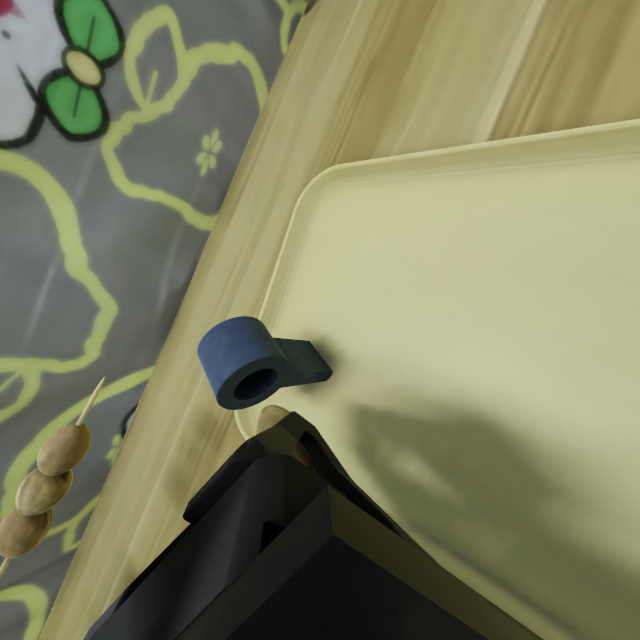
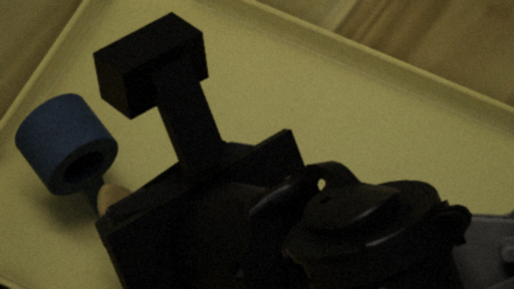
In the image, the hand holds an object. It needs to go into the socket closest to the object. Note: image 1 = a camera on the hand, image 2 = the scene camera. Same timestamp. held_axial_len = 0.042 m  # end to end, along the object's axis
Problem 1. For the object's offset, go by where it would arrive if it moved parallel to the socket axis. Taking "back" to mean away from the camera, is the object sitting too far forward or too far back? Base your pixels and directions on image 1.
too far forward

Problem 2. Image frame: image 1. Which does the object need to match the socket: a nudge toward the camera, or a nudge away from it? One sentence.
It needs a nudge away from the camera.

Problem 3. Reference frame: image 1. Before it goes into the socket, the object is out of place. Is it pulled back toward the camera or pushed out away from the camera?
Pulled back

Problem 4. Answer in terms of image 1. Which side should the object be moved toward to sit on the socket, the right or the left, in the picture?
right

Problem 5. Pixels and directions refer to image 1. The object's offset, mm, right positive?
-1 mm

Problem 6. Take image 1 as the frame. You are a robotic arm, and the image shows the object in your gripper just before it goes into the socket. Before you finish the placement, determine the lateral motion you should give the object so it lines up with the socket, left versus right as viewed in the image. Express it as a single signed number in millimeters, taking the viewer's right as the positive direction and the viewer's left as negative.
+1 mm

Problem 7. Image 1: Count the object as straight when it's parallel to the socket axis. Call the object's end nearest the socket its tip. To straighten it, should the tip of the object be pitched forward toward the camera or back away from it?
The tip should be pitched back away from the camera.

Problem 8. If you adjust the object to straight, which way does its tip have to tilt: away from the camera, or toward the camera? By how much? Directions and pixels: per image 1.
Away from the camera, 4 degrees
